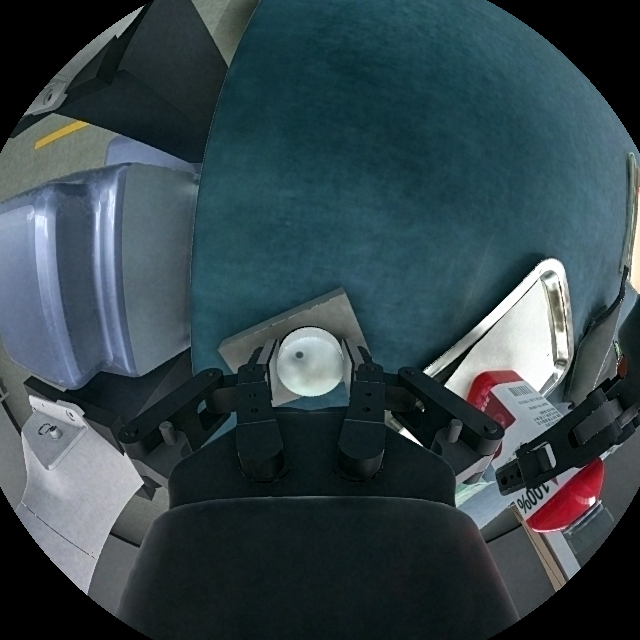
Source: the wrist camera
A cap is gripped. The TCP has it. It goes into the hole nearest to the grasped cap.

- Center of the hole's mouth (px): (309, 354)
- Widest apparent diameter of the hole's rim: 63 px
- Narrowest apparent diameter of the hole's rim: 54 px
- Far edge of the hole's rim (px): (310, 380)
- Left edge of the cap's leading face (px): (279, 357)
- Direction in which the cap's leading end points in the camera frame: [-0.05, -0.30, 0.95]
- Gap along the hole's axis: 2.7 mm
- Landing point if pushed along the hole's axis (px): (310, 354)
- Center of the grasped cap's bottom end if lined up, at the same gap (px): (309, 356)
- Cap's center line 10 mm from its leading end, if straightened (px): (310, 364)
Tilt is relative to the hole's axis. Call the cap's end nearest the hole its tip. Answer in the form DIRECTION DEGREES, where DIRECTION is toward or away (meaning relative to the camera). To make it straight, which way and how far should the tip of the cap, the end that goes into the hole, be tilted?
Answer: toward 5
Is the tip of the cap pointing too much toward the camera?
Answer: No
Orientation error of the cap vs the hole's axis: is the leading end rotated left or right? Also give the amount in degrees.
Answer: 0°
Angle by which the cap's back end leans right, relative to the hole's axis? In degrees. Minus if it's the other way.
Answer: 0
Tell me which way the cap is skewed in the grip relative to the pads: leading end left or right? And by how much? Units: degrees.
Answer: 1° left
